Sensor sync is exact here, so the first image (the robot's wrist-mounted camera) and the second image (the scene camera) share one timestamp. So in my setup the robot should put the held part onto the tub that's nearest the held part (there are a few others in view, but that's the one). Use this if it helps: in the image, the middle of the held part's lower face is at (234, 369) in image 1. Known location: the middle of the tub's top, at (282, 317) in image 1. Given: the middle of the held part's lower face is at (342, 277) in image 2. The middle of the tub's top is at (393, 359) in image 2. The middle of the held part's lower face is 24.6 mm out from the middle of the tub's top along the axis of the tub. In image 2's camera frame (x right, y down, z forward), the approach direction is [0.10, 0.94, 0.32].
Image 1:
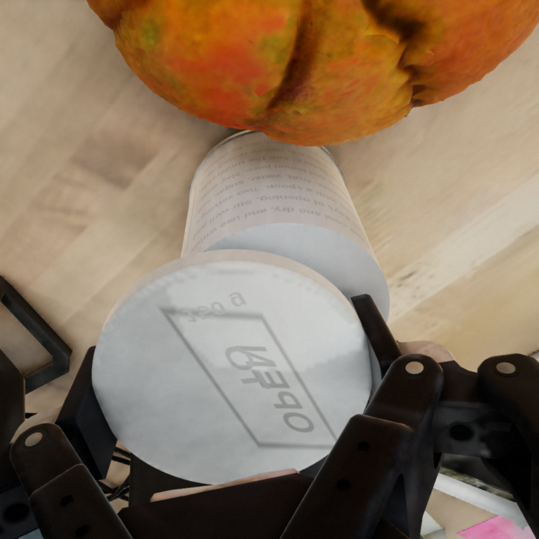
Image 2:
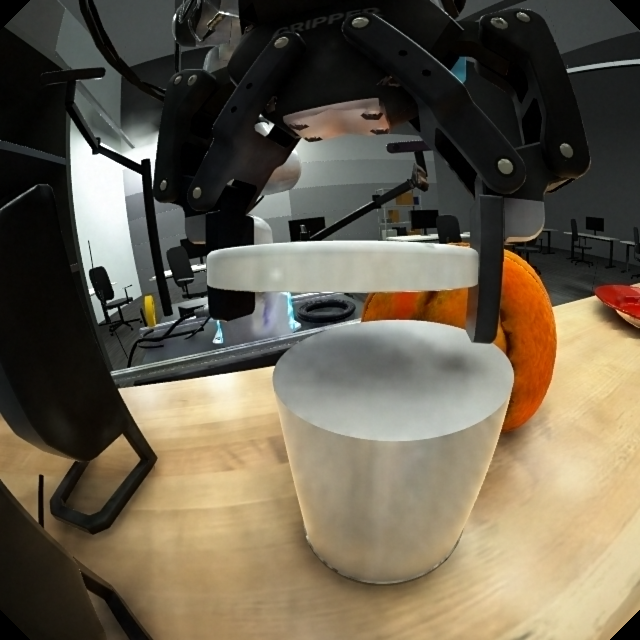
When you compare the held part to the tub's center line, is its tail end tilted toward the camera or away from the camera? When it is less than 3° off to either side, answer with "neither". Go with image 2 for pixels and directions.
Away
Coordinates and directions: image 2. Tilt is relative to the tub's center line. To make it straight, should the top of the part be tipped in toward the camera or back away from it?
It should be tipped 7 degrees in toward the camera.
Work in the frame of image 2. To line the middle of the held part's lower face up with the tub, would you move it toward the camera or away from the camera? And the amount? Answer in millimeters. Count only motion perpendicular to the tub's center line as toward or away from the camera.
Toward, 7 mm
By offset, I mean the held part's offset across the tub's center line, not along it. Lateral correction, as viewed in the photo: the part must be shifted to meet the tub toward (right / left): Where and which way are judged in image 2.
Right
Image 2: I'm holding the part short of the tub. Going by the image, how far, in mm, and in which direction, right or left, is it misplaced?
14 mm, left
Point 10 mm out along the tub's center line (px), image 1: (284, 337)
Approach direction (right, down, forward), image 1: [-0.05, -0.56, 0.83]
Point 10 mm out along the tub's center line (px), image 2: (393, 328)
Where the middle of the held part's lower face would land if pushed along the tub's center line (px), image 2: (347, 351)
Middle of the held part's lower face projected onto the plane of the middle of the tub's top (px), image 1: (235, 317)
